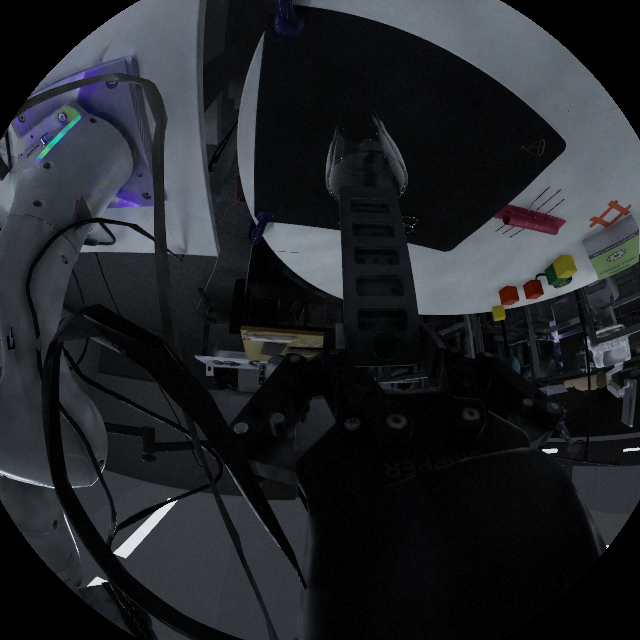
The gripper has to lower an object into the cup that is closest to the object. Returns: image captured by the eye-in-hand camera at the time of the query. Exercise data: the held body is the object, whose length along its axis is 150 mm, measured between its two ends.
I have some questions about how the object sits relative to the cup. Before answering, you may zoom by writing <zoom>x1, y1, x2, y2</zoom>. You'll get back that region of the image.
<zoom>230, 60, 600, 430</zoom>
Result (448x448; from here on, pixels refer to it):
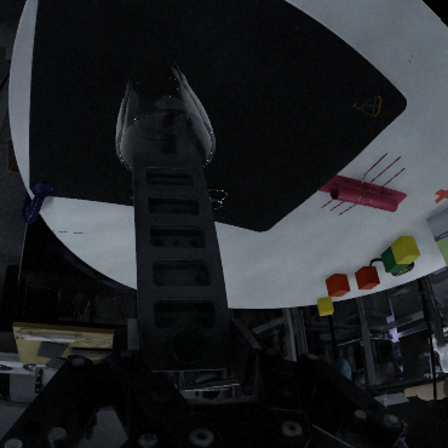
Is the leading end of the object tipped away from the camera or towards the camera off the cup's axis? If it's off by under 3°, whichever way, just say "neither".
neither
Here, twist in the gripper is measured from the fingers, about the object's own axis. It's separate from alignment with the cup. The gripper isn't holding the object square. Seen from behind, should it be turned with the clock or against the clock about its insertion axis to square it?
It should be turned against the clock.
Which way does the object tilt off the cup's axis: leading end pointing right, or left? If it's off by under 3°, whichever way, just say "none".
none
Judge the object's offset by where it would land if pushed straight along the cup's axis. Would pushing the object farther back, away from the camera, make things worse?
No
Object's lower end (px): (165, 155)
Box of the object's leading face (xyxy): [135, 151, 195, 159]
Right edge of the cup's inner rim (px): (211, 144)
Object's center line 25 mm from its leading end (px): (169, 179)
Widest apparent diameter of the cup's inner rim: 92 px
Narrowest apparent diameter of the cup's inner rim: 65 px
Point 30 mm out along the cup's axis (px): (170, 175)
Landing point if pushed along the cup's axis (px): (163, 140)
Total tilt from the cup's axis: 1°
